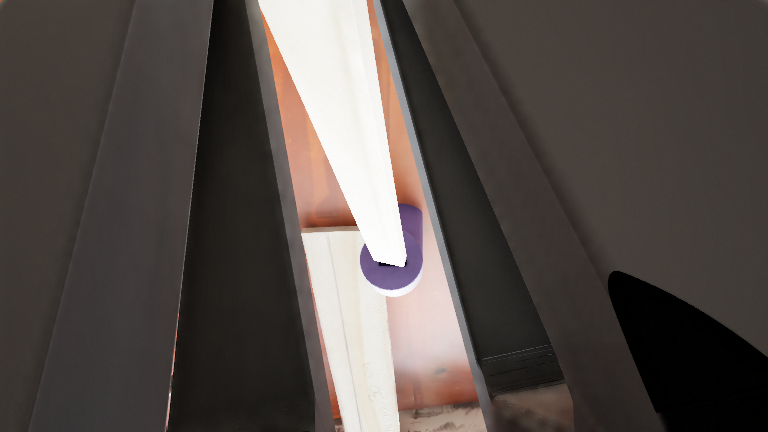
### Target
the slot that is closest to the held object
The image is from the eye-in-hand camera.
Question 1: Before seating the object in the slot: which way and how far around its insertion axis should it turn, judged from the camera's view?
counterclockwise 11°

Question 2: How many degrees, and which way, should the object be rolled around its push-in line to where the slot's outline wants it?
11° counterclockwise.

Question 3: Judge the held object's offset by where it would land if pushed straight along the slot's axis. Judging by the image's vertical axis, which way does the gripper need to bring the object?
Up

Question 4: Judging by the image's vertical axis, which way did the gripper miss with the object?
Down

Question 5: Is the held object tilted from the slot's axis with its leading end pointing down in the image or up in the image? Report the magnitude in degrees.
up, 1°

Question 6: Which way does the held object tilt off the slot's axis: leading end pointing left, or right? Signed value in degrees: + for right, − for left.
0

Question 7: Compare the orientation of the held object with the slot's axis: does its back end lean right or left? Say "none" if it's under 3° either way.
none

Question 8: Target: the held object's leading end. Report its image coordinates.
(389, 257)

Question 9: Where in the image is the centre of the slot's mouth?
(391, 258)

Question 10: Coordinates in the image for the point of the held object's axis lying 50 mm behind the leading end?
(383, 235)

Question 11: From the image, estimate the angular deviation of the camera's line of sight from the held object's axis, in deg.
11°

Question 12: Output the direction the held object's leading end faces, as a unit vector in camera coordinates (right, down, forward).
[0.06, 0.25, 0.97]

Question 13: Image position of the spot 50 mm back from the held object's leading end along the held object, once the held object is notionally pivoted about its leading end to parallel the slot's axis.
(383, 233)

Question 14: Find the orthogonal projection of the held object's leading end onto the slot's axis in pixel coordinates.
(388, 248)

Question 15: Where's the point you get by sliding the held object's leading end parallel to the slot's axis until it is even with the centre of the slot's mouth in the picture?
(392, 267)

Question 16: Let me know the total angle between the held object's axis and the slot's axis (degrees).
1°
